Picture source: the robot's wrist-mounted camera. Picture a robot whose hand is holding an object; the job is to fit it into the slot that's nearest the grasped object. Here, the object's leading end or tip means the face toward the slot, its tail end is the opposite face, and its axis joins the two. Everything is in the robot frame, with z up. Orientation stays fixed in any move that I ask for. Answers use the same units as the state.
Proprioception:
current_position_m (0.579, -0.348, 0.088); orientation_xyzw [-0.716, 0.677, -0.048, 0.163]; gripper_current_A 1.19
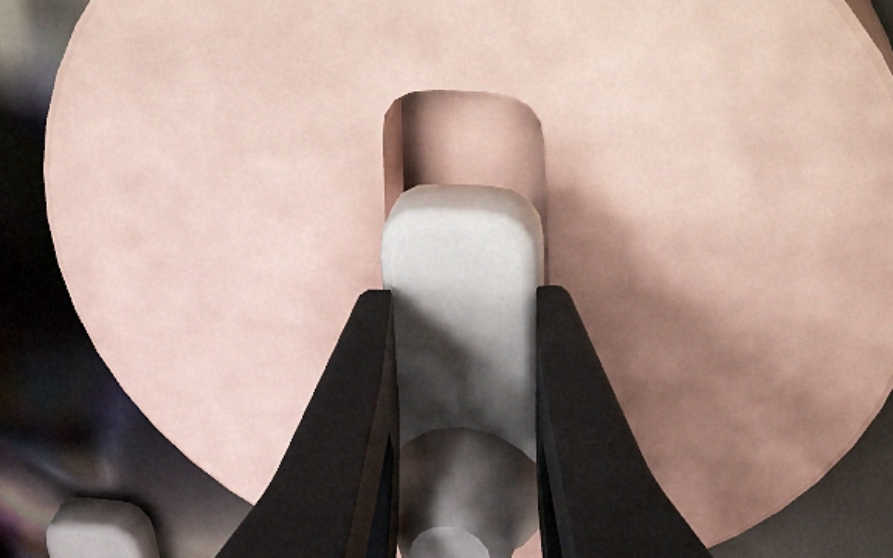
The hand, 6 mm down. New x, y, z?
(0.579, -0.348, 0.082)

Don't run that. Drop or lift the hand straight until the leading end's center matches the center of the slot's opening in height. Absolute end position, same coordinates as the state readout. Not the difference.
(0.579, -0.348, 0.074)
